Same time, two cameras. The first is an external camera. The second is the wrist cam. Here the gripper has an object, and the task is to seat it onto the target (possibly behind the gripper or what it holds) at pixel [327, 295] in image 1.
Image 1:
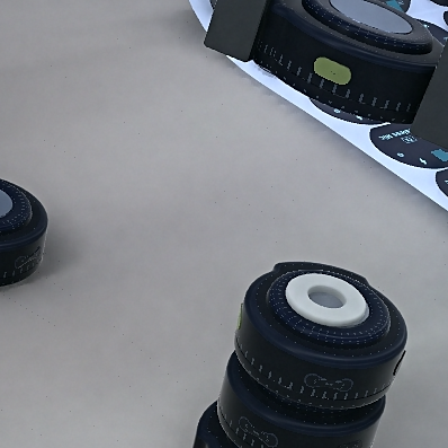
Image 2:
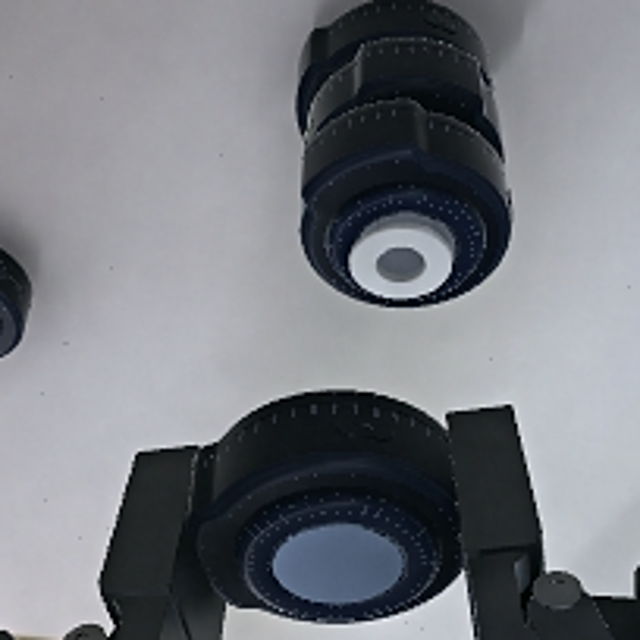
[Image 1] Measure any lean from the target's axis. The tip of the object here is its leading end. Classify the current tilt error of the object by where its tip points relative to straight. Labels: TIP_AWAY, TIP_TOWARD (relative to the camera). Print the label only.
TIP_TOWARD

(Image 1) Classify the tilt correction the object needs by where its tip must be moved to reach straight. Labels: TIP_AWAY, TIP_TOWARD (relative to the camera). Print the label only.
TIP_AWAY

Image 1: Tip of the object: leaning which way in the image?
Left

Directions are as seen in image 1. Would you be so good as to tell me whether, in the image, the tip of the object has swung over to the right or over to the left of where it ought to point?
It has swung 4° over to the left.

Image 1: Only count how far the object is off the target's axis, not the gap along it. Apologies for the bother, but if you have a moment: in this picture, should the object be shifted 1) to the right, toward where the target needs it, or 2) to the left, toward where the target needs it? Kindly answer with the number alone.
1

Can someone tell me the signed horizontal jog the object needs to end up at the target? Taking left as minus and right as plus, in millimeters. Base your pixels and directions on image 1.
+7.5 mm

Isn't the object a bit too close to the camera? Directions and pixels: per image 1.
No

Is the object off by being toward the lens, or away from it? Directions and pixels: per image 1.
Away from the lens, 5.3 mm.
